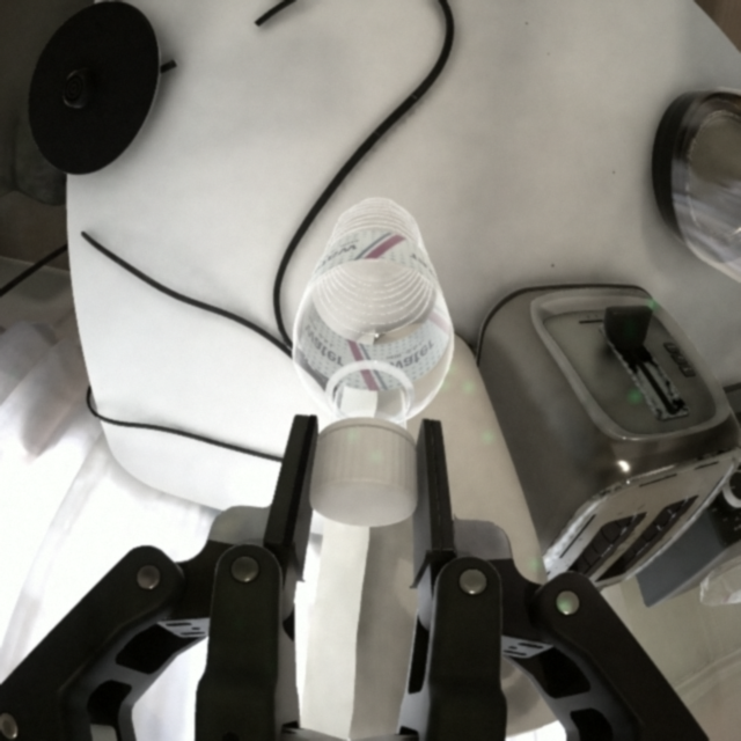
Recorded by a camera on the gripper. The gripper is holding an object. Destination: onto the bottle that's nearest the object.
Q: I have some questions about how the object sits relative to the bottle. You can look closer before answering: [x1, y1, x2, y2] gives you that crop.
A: [300, 370, 460, 530]
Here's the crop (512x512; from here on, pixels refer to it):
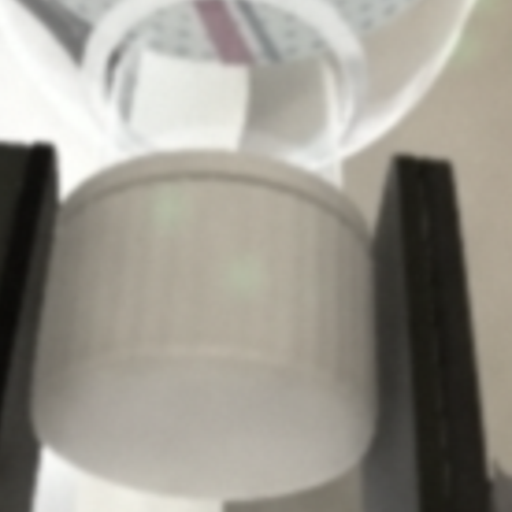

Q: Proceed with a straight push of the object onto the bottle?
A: No. Swing the object's rear end 5° toward the camera, pivoting on its leading end. Shift the object 0.6 mm away from the camera. Then push it straight on.

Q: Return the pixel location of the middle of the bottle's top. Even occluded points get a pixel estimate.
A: (216, 215)

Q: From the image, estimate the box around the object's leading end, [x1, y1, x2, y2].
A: [51, 149, 370, 331]

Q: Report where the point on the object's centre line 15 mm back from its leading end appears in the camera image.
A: (203, 405)

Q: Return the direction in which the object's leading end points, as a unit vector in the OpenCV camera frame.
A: [0.03, -0.68, 0.73]

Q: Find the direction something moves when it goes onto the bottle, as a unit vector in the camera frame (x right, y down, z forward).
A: [0.03, -0.61, 0.79]

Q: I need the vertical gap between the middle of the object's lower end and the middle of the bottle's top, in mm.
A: 4.6 mm

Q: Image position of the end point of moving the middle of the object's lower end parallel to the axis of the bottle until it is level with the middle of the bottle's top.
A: (212, 211)
